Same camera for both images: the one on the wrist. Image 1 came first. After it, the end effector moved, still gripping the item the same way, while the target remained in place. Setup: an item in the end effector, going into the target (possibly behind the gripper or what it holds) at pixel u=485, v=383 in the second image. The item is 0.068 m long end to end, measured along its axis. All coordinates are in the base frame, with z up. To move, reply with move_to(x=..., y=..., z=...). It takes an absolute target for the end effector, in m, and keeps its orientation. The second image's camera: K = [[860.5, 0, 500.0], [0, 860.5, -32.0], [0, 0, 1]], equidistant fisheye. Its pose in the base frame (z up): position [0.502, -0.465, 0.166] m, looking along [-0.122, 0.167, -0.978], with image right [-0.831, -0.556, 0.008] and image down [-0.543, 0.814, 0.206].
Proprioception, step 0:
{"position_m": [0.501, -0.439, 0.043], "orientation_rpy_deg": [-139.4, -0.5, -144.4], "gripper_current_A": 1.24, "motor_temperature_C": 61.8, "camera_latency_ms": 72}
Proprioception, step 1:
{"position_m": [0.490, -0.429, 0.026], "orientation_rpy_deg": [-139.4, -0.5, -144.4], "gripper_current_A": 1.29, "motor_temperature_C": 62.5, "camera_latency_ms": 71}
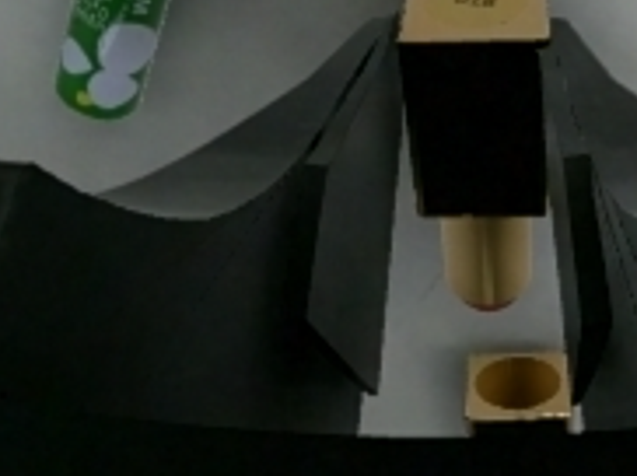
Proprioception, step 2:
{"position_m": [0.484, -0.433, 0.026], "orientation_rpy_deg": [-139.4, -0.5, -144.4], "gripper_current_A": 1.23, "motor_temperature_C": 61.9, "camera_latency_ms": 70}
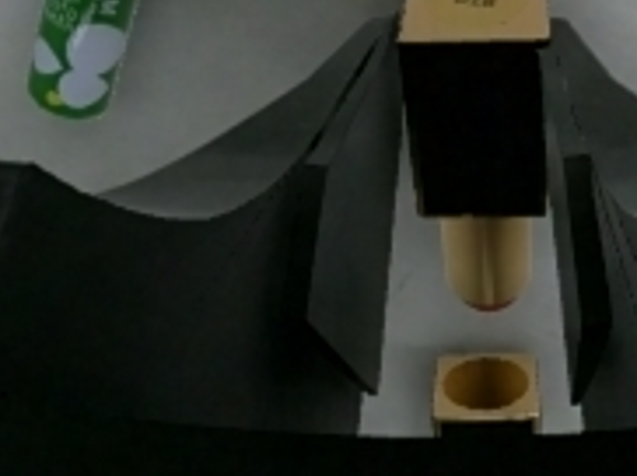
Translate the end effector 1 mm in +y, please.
move_to(x=0.484, y=-0.432, z=0.026)
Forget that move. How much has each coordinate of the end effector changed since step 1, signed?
[-0.006, -0.004, 0.000]
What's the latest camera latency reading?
70 ms
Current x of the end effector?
0.484 m
